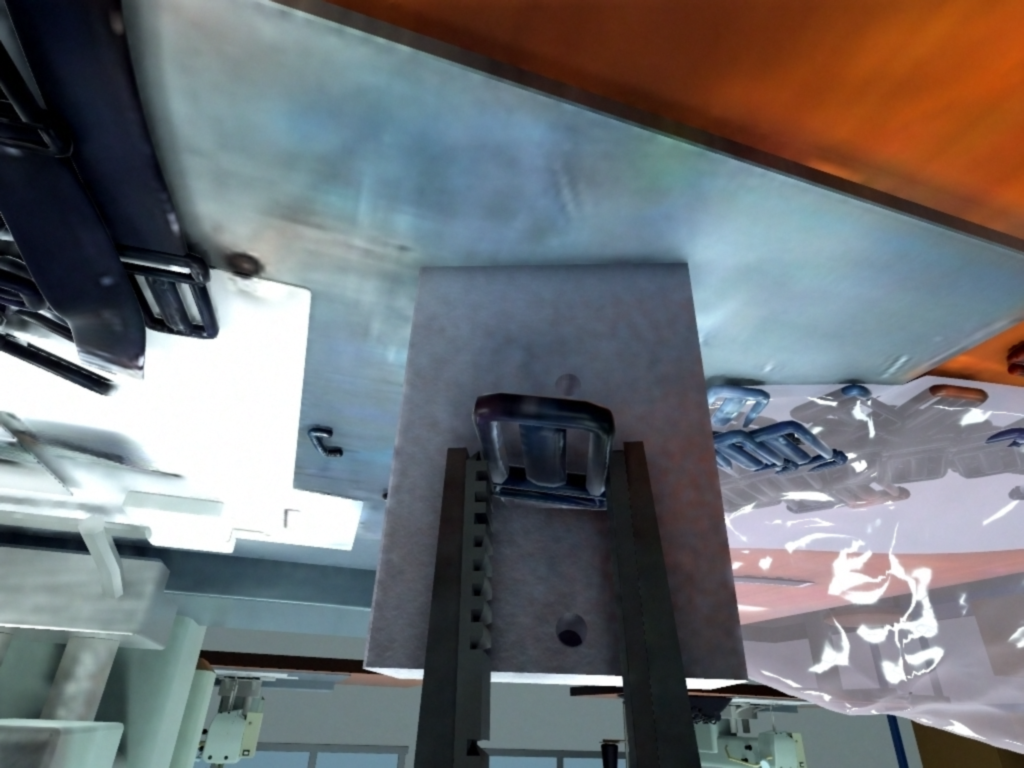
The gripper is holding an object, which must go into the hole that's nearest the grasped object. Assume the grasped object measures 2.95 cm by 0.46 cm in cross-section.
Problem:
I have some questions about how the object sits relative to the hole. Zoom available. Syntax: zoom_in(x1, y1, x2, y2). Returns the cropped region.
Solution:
zoom_in(380, 270, 750, 640)
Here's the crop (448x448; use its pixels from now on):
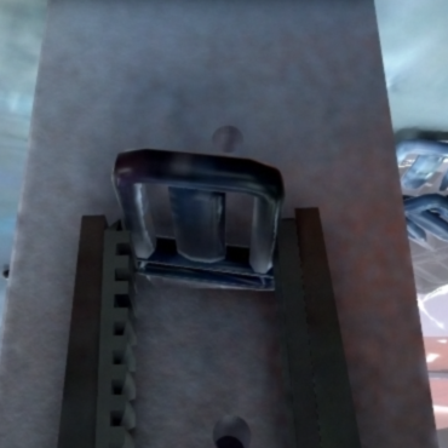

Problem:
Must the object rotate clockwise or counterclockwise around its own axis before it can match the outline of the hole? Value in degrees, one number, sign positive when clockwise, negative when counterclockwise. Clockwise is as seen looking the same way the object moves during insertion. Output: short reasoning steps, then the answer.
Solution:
Across its leading end, its midline runs from [131, 265] to [278, 284]
Matched to the hole, that would run from [129, 274] to [279, 275]
So it's rolled about 7° clockwise
So: -7

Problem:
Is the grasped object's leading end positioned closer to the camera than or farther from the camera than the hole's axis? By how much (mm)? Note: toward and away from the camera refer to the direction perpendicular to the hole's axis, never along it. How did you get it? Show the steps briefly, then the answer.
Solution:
Leading end at [203, 275], hole at [229, 271]
Gap along the axis ≈ 3.5 mm
Pushed straight in, it lands at [204, 281]
Its miss has a component of 10.4 px closer to the camera
Scale that way ≈ 5.13 px/mm
Offset = 10.4 / 5.13 = 2.0 mm
So: closer, 2.0 mm

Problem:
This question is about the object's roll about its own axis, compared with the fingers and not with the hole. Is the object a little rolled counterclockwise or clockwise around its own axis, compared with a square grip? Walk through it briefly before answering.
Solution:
Across its leading end, its midline runs from [131, 265] to [278, 284]
Square in the fingers, that would run from [129, 277] to [278, 272]
So it's rolled about 9° clockwise
So: clockwise

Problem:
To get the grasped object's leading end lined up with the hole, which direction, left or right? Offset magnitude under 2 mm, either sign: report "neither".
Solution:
right

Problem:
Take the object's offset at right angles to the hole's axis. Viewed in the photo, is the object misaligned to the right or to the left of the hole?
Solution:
Left

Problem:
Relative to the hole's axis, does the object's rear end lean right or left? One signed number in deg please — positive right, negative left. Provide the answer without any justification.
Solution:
-1
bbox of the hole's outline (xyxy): [146, 254, 313, 289]
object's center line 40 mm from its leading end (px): [196, 175]
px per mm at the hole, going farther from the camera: 5.1
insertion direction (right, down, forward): [0.06, 0.49, 0.87]
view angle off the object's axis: 19°
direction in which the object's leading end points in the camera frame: [0.08, 0.50, 0.86]
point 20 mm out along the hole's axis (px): [232, 231]
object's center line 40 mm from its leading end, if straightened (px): [201, 178]
